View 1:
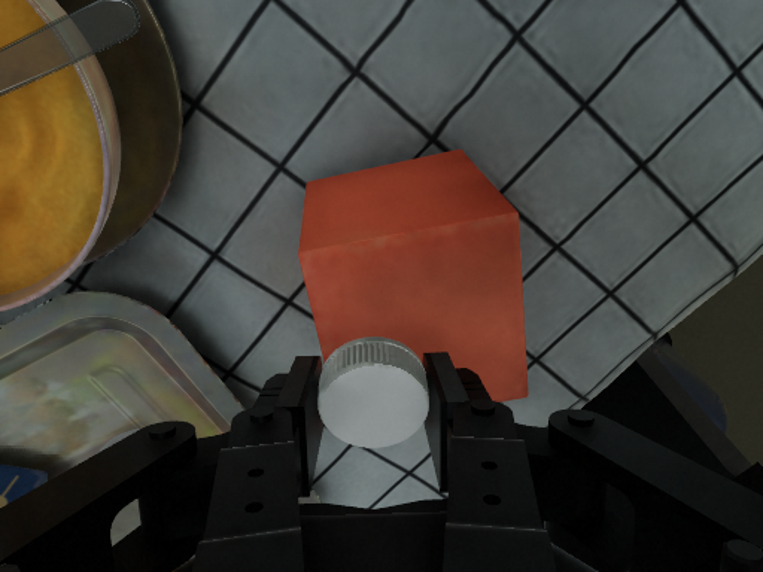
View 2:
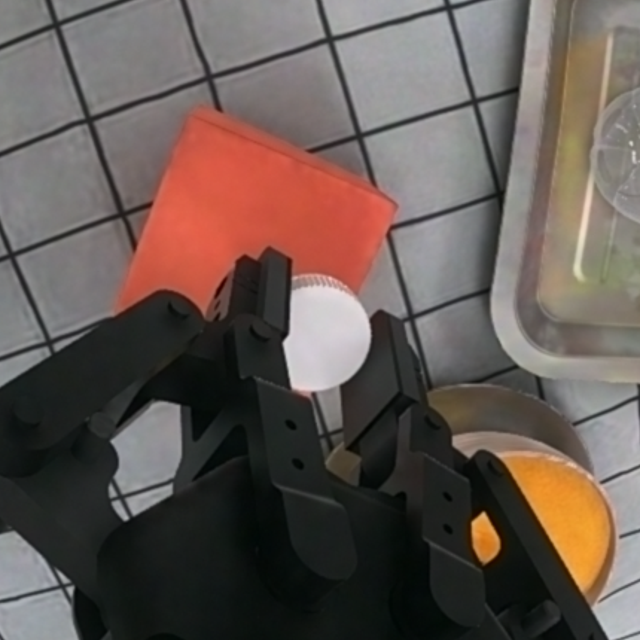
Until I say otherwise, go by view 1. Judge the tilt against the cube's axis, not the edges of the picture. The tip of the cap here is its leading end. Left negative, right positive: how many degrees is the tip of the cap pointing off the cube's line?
3.1°

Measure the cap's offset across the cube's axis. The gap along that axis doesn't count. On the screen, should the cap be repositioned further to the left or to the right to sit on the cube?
It should be repositioned further to the right.

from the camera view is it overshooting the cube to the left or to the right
to the left

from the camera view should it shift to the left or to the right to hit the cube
to the right
